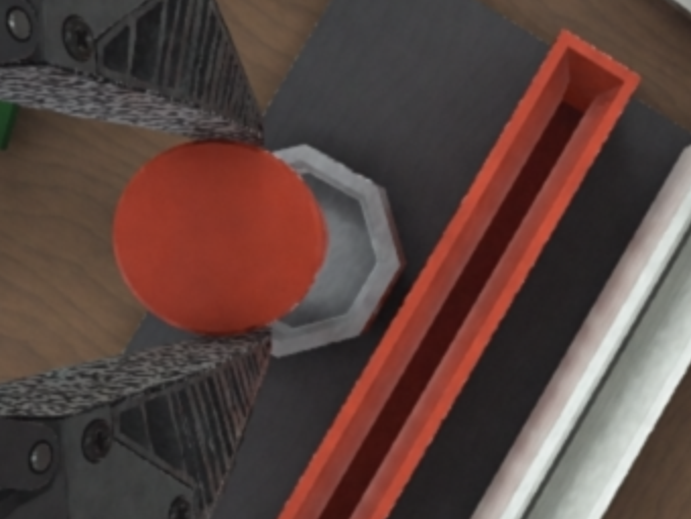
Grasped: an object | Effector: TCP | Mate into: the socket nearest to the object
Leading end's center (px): (258, 237)
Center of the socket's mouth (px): (291, 250)
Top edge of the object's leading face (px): (257, 169)
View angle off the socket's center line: 13 degrees
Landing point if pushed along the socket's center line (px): (289, 236)
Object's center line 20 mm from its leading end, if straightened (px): (234, 237)
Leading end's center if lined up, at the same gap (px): (261, 253)
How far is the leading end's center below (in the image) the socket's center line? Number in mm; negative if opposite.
-3.9
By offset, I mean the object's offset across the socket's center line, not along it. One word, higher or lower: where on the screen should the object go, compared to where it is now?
lower
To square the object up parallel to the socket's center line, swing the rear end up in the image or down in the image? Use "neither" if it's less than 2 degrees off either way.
neither
